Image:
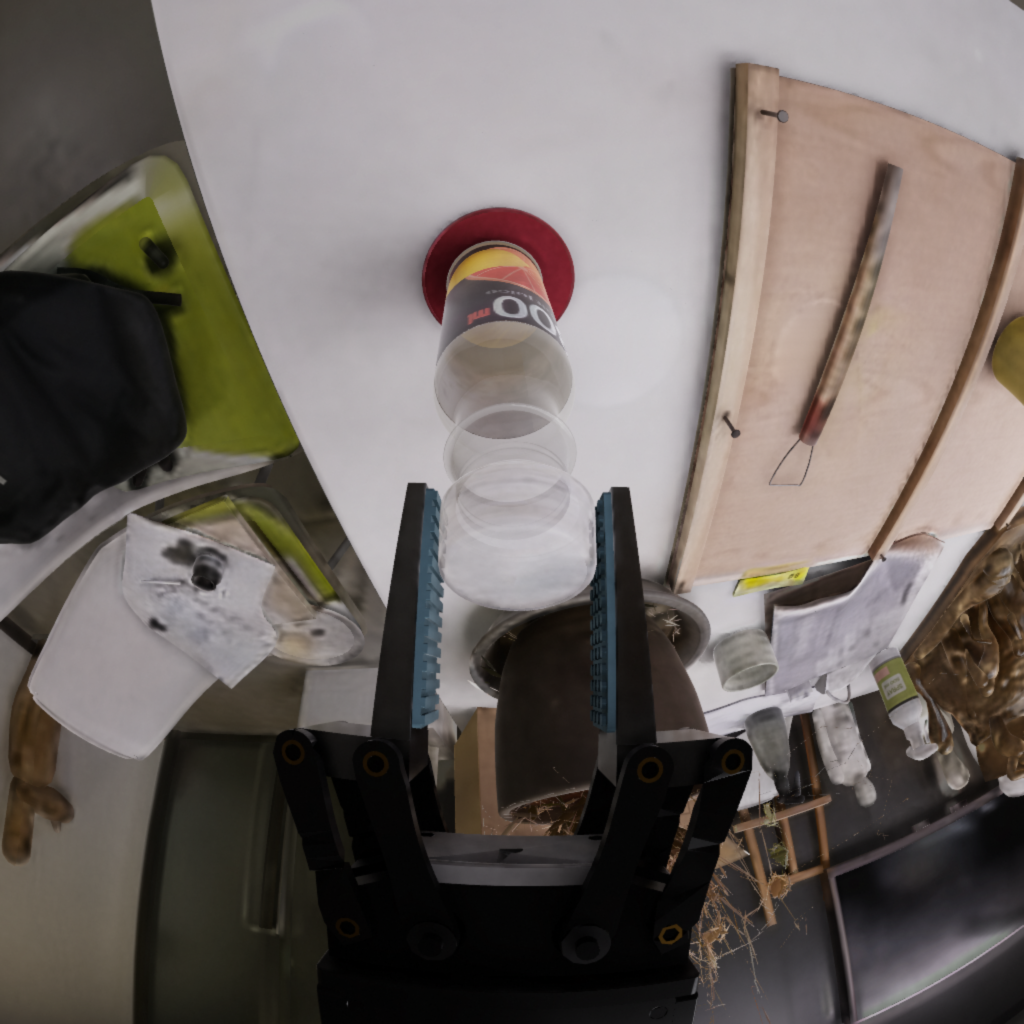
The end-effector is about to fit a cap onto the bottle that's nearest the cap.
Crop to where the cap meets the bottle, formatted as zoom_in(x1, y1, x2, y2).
zoom_in(440, 420, 670, 650)
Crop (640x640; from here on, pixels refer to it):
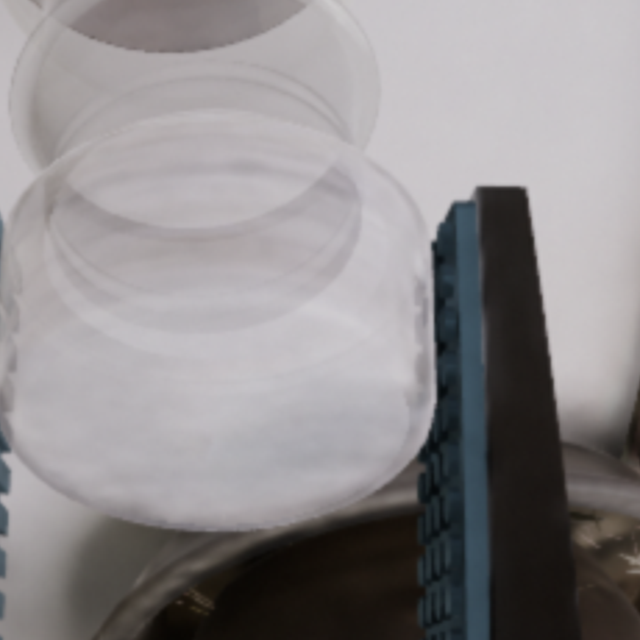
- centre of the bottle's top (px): (204, 209)
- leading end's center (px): (215, 259)
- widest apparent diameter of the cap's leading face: 429 px
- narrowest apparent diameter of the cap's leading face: 278 px
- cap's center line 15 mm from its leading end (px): (215, 384)
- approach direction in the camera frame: [-0.06, -0.71, 0.70]
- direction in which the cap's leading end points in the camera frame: [0.01, -0.76, 0.64]
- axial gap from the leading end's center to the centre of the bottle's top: 8.8 mm
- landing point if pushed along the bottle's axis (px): (209, 198)
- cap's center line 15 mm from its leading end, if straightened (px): (226, 376)
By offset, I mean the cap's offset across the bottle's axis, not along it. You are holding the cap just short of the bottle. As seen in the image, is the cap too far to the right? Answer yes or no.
Yes
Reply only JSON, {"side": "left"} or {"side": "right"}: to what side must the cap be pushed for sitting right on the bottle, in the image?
{"side": "left"}
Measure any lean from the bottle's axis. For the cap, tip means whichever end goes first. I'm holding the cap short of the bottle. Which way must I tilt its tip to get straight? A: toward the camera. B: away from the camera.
B
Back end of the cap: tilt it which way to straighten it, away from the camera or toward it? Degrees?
Toward the camera, 4°
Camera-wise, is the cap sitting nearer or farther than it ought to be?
nearer
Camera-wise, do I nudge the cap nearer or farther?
farther
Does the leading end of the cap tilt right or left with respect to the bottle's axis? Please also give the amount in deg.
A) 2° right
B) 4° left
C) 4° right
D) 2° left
C
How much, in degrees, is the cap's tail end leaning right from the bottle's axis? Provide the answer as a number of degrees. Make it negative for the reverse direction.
-4
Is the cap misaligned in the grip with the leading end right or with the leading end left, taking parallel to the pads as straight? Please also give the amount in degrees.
left, 1°
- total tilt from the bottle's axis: 6°
